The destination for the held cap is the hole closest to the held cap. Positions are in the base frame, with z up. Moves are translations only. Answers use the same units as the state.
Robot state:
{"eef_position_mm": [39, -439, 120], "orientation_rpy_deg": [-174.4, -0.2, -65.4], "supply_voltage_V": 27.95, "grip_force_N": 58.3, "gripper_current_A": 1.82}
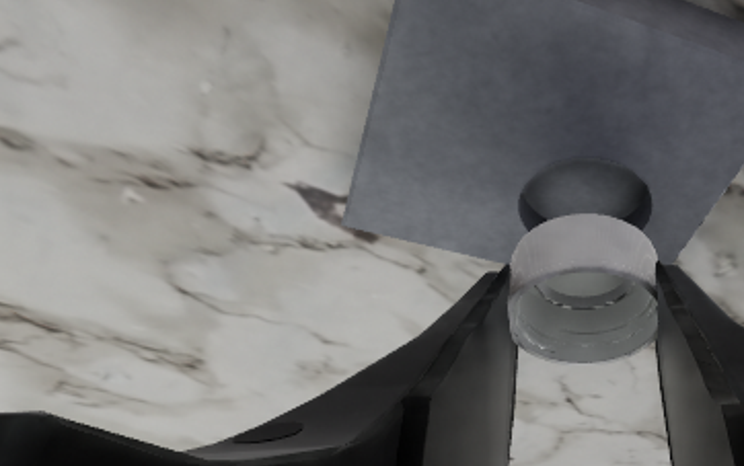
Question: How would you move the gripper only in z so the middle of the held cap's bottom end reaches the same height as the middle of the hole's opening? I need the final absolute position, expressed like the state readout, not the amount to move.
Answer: [39, -439, 96]
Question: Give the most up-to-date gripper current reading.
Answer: 1.82 A
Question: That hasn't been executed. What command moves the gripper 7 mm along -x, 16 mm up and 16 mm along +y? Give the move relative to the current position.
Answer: [-7, 16, 16]
